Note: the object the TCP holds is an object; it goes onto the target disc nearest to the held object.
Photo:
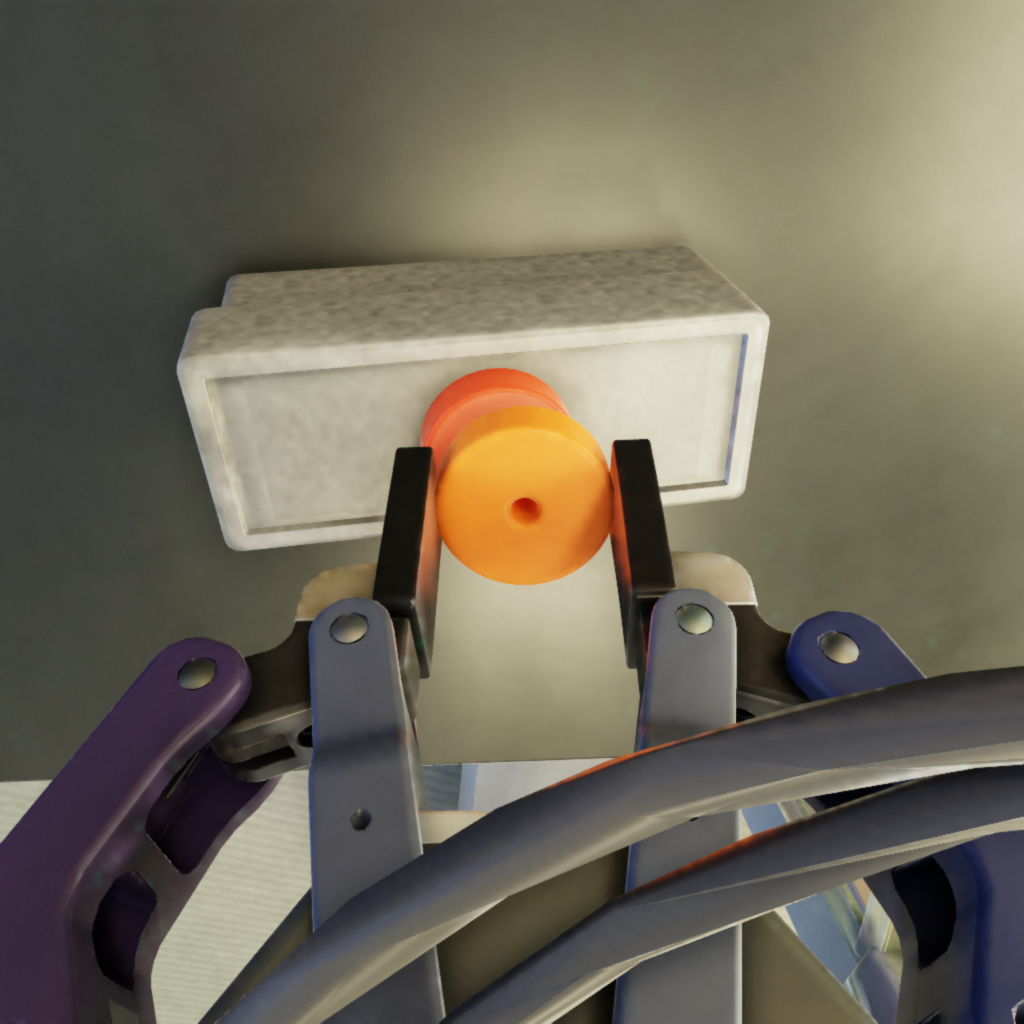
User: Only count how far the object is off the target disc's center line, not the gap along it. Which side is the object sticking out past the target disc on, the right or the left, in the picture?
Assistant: right

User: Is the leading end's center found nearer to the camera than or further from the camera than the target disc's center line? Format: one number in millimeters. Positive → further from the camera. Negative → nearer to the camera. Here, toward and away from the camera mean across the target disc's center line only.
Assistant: -1

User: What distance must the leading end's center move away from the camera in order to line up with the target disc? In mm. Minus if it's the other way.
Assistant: +1

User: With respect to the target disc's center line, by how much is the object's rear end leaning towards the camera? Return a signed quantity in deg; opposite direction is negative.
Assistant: +5

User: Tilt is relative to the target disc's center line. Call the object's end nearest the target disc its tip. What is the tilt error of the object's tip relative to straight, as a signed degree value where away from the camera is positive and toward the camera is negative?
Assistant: +5°

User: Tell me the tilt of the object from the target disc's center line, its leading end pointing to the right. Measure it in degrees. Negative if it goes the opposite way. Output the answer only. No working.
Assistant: +7

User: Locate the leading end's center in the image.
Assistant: x=523, y=484

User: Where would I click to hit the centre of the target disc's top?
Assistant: x=502, y=462

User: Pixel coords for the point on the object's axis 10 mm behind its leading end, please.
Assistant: x=524, y=508

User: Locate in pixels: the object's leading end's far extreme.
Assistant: x=543, y=554

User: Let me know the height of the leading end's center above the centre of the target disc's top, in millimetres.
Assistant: 13 mm

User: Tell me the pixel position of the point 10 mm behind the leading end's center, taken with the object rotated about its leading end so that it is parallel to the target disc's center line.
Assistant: x=532, y=510

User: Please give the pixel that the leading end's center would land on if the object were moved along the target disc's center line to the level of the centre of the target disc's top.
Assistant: x=514, y=454
